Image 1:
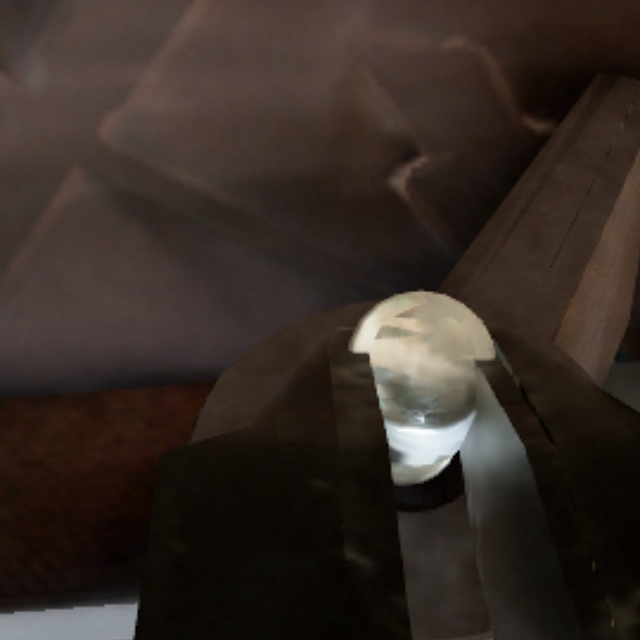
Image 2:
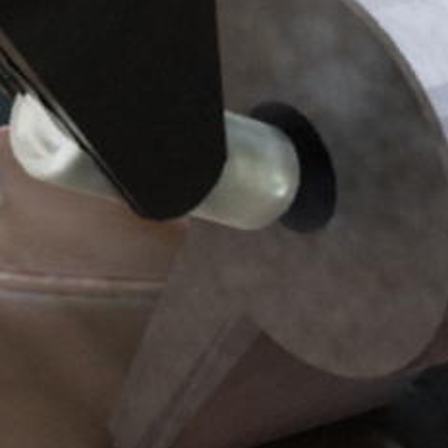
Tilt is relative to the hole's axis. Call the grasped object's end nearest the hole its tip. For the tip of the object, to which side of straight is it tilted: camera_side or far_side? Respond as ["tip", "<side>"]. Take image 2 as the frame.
["tip", "far_side"]
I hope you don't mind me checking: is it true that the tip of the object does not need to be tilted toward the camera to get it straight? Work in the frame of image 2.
No
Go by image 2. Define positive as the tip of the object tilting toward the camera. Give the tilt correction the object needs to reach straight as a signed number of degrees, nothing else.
16
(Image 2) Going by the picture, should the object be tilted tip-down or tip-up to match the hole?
tip-up
